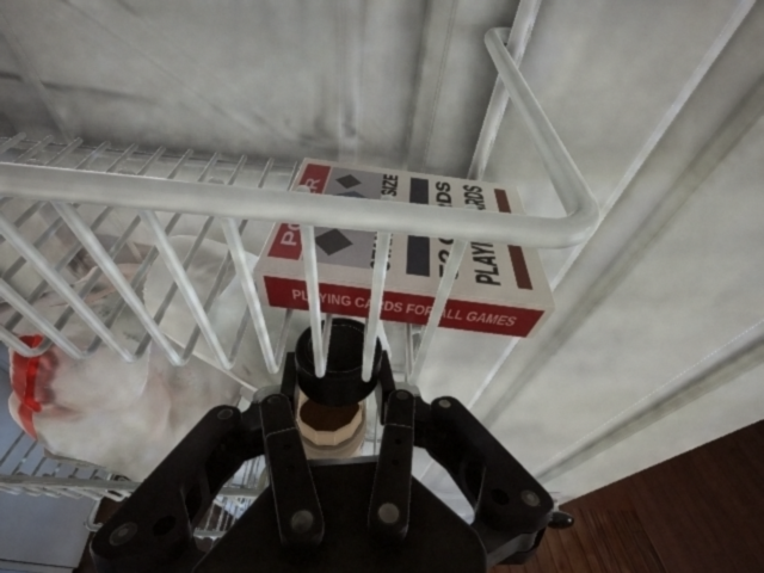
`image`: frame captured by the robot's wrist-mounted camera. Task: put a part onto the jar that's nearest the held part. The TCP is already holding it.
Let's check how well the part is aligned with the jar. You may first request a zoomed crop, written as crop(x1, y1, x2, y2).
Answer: crop(240, 330, 400, 490)
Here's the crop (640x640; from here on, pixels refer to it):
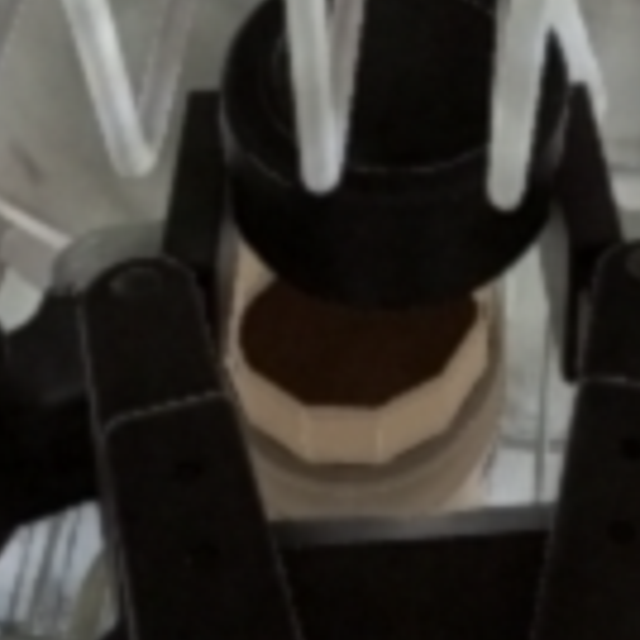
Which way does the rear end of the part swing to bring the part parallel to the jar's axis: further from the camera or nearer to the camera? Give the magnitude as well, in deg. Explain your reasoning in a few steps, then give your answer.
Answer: Bottom at (394, 170)
20 mm back along its center line: (397, 66)
If it were straight, that would be at (394, 90)
The difference has a component of 25.5 px further from the camera
At about 6.84 px/mm, that's 25.5 / 6.84 = 3.7 mm
Its rear end leans asin(3.7 / 20) = 11° that way, so its bottom points nearer to the camera
=> Nearer, 11 deg
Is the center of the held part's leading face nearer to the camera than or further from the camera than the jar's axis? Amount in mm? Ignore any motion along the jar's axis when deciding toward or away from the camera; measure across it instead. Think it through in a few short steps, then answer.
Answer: Bottom at (394, 170), jar at (356, 279)
Gap along the axis ≈ 12.2 mm
Pushed straight on, it lands at (394, 213)
Its miss has a component of 64.5 px further from the camera
Scale that way ≈ 6.76 px/mm
Offset = 64.5 / 6.76 = 9.5 mm
=> Further, 9.5 mm
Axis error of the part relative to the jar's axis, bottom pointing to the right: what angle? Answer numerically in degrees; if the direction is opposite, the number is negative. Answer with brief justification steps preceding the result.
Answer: Bottom at (394, 170)
20 mm back along its center line: (397, 66)
If it were straight, that would be at (394, 90)
The difference has a component of 3.3 px to the right
At about 8.05 px/mm, that's 3.3 / 8.05 = 0.4 mm
Its rear end leans asin(0.4 / 20) = 1° that way, so its bottom points to the left
=> -1
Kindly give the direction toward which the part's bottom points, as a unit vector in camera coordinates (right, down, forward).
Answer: [-0.09, 0.80, 0.59]
